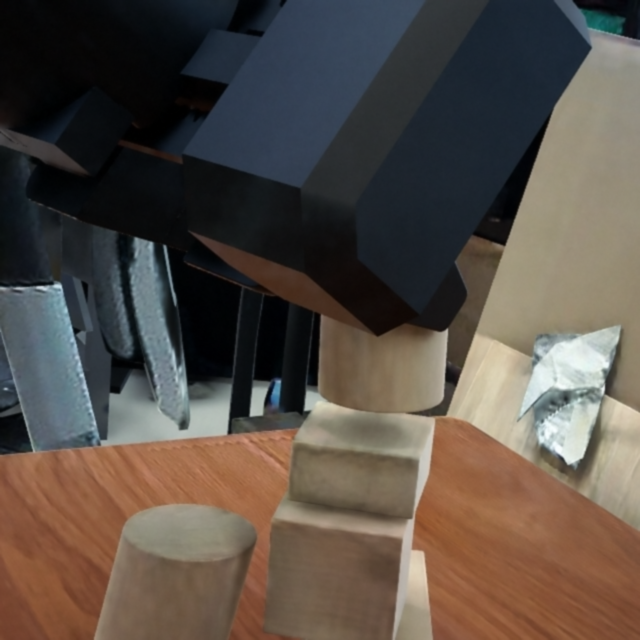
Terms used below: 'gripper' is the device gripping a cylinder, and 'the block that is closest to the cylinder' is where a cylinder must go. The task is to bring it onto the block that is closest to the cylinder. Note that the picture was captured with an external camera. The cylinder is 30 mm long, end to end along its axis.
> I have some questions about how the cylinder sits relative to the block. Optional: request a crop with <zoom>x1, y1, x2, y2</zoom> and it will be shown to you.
<zoom>260, 290, 520, 550</zoom>
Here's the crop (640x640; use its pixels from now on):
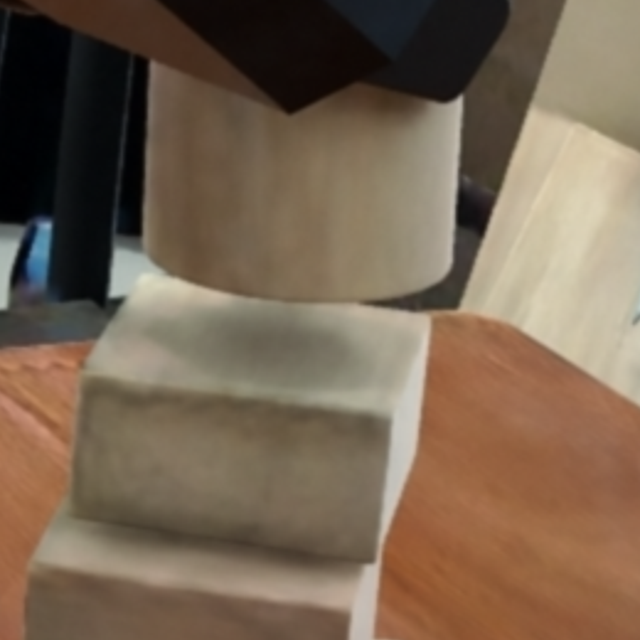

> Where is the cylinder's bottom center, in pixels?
(296, 256)

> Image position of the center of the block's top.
(261, 339)

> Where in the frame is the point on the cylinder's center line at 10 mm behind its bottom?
(302, 154)

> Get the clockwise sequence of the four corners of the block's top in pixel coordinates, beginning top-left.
(139, 270), (433, 312), (394, 415), (76, 367)

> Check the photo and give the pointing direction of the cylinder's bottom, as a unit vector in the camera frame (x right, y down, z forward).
[-0.05, 0.97, 0.25]

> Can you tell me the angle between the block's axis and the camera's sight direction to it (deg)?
70

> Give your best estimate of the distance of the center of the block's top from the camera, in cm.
35.8 cm

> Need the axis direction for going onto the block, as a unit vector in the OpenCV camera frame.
[-0.09, 0.96, 0.27]

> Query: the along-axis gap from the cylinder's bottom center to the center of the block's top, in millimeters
8.2

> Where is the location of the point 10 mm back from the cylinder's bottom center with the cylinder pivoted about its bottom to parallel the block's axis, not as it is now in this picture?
(306, 155)

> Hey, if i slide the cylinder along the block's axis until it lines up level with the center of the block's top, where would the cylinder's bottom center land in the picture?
(287, 339)

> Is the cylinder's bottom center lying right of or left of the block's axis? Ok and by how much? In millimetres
2.5 mm right

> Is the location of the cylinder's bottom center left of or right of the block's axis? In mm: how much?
2.5 mm right

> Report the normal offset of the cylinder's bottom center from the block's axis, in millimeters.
2.6
